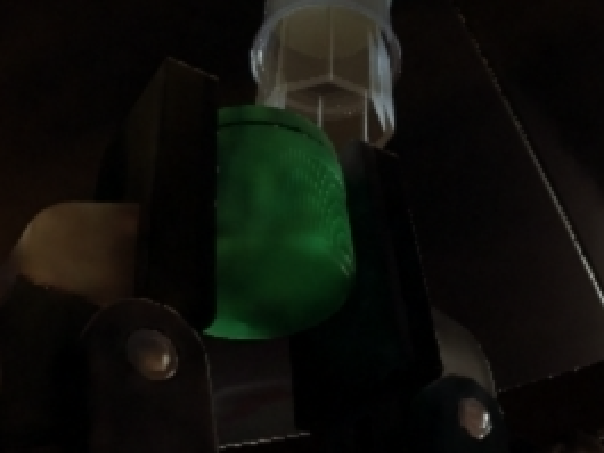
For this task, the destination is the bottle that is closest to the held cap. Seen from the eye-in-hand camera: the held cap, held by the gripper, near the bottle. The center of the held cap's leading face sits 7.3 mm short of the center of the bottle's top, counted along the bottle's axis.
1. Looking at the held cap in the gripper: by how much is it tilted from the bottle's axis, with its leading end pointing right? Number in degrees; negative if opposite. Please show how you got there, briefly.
Leading end at (248, 169)
20 mm back along its center line: (254, 286)
If it were straight, that would be at (233, 286)
The difference has a component of 21.3 px right
At about 8.13 px/mm, that's 21.3 / 8.13 = 2.6 mm
Its back end leans asin(2.6 / 20) = 7° that way, so its leading end points left
Answer: -7

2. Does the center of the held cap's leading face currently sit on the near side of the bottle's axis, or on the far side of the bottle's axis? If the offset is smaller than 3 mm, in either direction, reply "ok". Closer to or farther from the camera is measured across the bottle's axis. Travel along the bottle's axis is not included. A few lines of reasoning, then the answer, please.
Leading end at (248, 169), bottle at (323, 128)
Gap along the axis ≈ 7.3 mm
Pushed straight on, it lands at (253, 133)
Its miss has a component of 11.1 px to the far side
Scale that way ≈ 4.84 px/mm
Offset = 11.1 / 4.84 = 2.3 mm
Answer: ok

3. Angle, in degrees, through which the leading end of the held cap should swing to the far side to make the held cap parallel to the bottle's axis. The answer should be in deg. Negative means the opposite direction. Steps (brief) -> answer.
If it were straight, the held cap would be seen about 48° from end-on
It's seen about 47° from end-on
Its back end leans 48 - 47 = 1° to the near side, so its leading end points to the far side
Answer: -1
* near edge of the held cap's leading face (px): (251, 103)
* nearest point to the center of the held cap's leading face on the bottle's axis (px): (322, 164)
